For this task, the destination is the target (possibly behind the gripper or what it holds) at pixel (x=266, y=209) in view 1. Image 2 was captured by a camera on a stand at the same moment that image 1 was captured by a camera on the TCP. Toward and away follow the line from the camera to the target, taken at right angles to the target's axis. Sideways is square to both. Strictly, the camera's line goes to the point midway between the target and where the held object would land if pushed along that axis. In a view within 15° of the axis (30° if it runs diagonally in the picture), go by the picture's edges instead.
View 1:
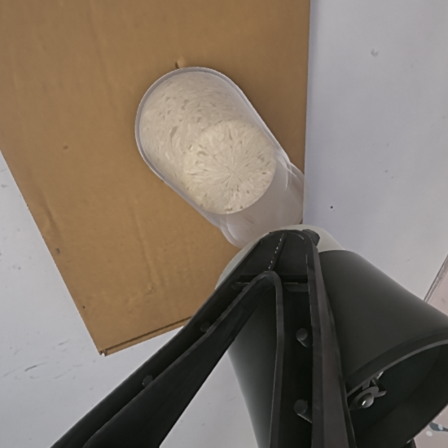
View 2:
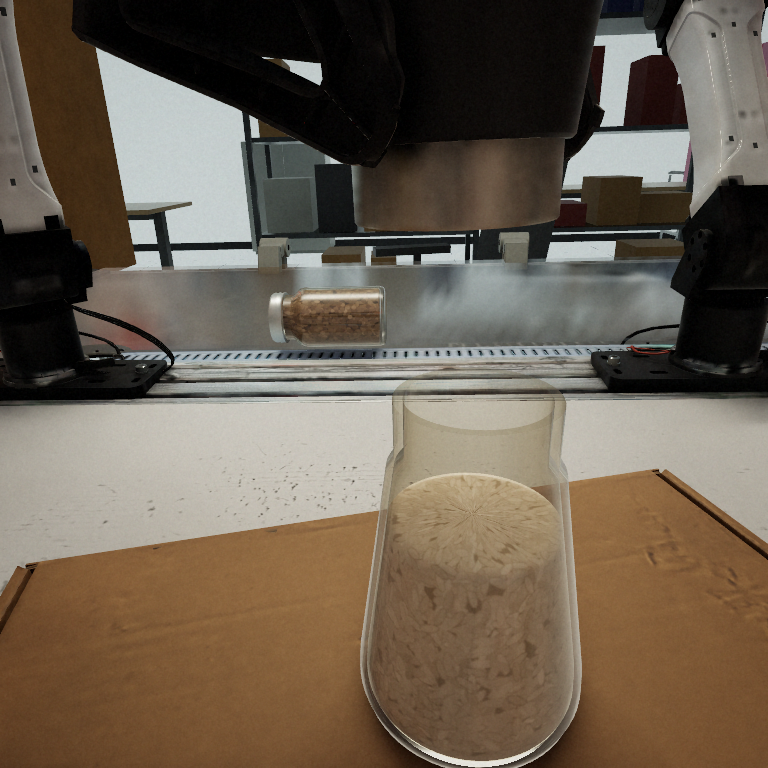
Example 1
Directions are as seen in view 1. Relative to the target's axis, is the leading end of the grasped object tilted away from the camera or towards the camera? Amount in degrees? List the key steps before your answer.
Leading end at [278, 283]
50 mm back along its center line: [369, 405]
If it were straight, that would be at [370, 403]
The difference has a component of 0.8 px away from the camera
At about 1.42 px/mm, that's 0.8 / 1.42 = 0.6 mm
Its back end leans asin(0.6 / 50) = 1° that way, so its leading end points towards the camera
=> 1° towards
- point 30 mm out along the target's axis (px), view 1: [304, 251]
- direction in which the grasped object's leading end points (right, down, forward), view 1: [-0.48, -0.61, 0.64]
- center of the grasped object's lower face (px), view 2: [454, 219]
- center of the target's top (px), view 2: [477, 396]
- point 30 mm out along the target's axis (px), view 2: [481, 268]
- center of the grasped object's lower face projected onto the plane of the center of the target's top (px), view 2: [452, 374]
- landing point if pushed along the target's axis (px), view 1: [231, 221]
